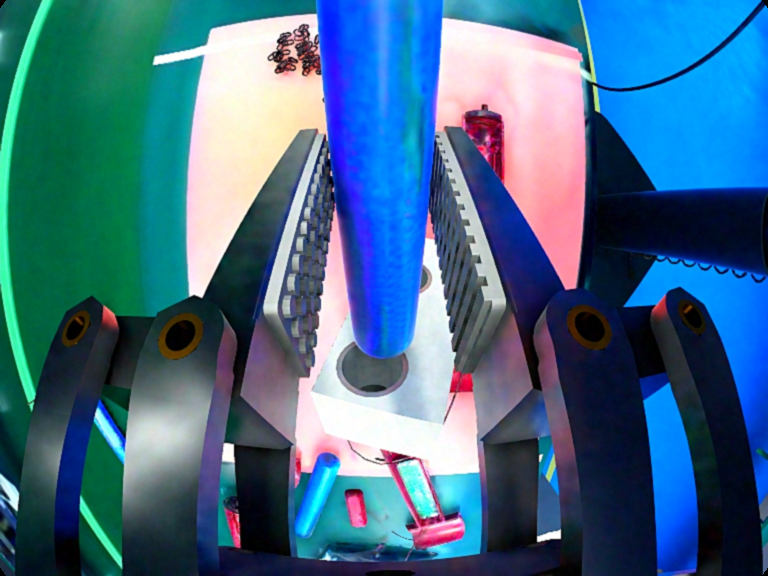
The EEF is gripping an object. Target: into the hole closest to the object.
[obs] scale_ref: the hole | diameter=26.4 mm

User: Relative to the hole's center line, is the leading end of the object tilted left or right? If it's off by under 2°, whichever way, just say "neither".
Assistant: neither
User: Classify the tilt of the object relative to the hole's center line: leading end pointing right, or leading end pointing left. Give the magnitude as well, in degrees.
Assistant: right, 1°
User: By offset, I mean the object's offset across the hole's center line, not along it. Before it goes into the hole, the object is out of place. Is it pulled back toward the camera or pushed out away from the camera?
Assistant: Pushed out
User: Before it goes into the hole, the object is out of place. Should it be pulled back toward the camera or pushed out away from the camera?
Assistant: Pulled back
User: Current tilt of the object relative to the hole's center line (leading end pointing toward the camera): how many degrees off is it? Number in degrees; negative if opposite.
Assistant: -6
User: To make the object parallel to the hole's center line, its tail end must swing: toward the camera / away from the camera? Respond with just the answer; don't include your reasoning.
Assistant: away
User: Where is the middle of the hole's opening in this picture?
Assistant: (372, 365)
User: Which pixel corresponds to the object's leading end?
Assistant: (383, 334)
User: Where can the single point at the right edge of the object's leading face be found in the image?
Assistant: (413, 334)
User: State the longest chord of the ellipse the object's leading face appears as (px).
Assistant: 58 px
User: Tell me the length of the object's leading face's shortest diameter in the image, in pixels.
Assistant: 49 px
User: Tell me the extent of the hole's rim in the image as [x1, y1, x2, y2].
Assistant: [341, 341, 403, 392]
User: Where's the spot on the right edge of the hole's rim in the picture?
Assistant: (403, 365)
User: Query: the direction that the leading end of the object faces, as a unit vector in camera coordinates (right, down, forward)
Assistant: [0.01, 0.66, 0.75]
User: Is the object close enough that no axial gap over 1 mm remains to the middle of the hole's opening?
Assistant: no
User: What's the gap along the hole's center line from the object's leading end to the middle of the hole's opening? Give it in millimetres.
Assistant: 14 mm
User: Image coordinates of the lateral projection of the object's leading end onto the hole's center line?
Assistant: (371, 346)
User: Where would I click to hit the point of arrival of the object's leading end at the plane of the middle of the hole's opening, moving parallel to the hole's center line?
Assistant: (383, 354)
